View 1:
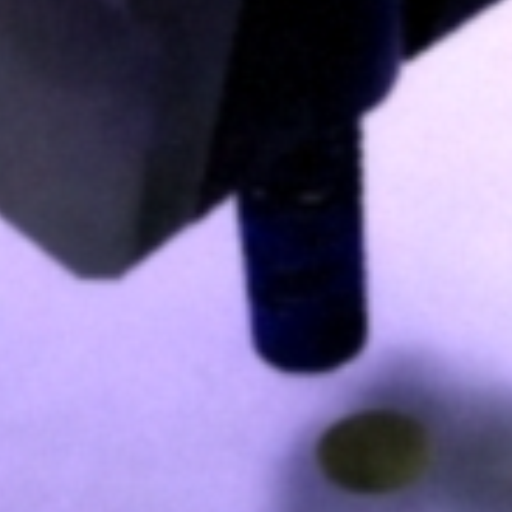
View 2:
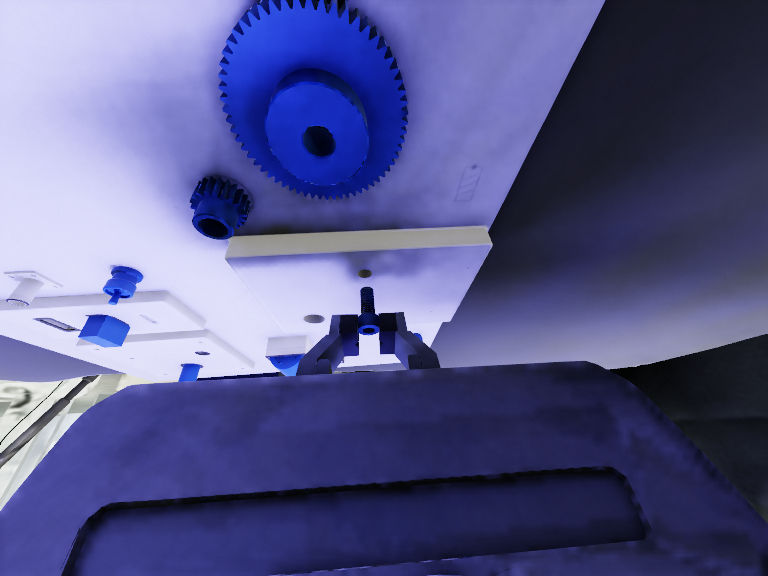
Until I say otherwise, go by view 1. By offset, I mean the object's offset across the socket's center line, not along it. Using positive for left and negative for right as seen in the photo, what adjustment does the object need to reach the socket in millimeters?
-4 mm
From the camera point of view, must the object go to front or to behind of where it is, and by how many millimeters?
To front, 2 mm
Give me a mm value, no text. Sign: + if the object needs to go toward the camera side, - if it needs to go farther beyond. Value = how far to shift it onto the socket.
2
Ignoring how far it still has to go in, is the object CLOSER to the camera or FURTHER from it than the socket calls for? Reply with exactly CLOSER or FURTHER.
FURTHER
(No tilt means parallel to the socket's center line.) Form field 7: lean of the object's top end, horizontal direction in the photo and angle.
Right, 3°
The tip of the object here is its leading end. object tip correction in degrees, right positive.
3
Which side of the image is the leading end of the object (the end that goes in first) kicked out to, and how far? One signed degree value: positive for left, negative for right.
3°
